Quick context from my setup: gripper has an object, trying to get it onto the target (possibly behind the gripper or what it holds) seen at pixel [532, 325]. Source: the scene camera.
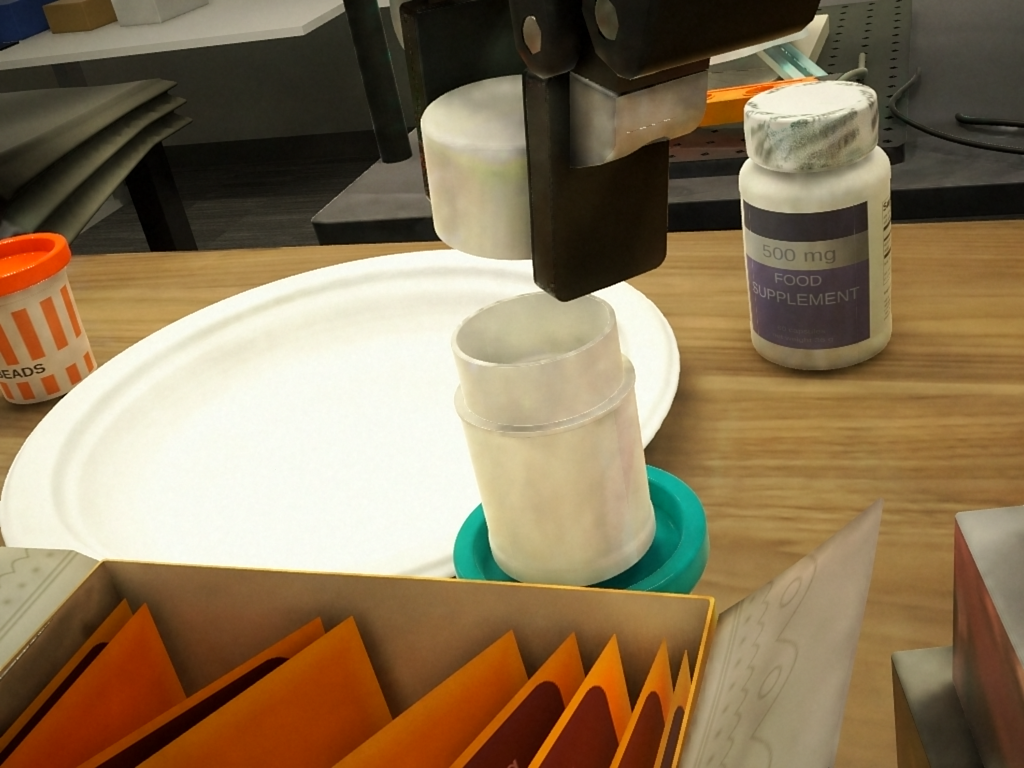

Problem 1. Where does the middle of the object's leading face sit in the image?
[529, 215]
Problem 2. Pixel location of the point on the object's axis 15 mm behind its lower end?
[521, 133]
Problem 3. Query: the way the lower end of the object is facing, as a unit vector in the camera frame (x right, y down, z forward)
[0.09, 0.82, 0.57]
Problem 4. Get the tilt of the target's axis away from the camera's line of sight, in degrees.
64
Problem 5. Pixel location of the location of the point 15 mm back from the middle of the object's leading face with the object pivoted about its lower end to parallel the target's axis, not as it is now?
[513, 131]
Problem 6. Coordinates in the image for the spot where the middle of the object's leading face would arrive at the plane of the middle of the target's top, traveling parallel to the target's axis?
[546, 312]
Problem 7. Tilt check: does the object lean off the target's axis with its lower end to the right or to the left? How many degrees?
5° left
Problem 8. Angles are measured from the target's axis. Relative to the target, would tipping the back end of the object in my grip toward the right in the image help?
No
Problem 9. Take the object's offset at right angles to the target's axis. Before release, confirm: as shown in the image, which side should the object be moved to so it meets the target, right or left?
Left
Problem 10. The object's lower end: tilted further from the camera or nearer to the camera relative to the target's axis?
further
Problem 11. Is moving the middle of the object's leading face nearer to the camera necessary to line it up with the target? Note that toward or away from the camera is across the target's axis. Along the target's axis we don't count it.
yes
